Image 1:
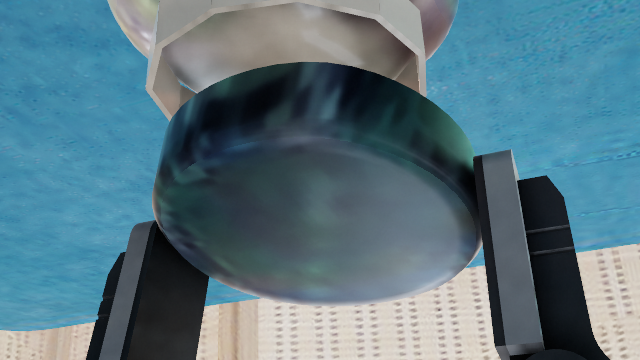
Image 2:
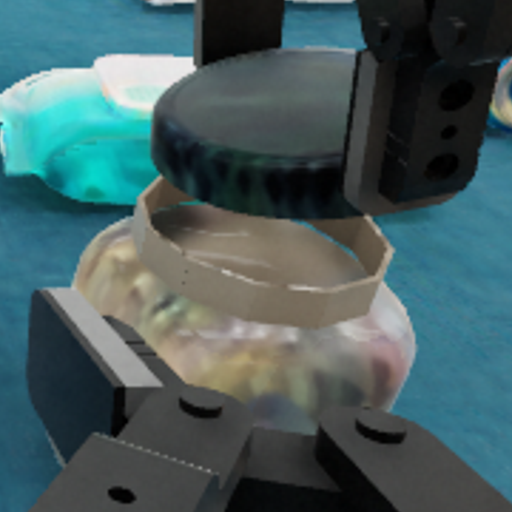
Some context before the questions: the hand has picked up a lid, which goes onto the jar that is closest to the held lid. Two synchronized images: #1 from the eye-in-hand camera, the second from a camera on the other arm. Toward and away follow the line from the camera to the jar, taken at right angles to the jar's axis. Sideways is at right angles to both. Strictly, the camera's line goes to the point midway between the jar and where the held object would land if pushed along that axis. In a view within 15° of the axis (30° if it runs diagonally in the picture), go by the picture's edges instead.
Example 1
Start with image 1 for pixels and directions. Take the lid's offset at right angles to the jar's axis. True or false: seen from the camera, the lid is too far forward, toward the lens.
False

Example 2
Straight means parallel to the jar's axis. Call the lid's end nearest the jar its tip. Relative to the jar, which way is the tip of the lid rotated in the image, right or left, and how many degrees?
Right, 4.4 degrees

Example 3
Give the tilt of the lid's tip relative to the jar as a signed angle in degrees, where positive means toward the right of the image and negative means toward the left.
+4.4°

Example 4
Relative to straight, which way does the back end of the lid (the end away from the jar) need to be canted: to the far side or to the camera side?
Far side

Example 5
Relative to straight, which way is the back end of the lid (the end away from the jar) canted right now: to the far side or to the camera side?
Camera side

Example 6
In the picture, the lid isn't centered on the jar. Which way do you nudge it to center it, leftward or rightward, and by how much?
Leftward, 6.6 mm
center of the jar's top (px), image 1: (289, 93)
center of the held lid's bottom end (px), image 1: (322, 178)
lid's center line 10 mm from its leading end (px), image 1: (320, 218)
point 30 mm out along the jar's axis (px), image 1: (291, 219)
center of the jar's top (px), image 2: (259, 221)
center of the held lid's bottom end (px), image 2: (289, 148)
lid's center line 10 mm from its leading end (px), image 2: (292, 114)
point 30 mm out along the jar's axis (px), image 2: (290, 121)
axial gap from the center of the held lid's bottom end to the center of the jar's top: 1.96 cm
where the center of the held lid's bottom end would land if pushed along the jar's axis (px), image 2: (269, 211)
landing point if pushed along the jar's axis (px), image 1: (319, 99)
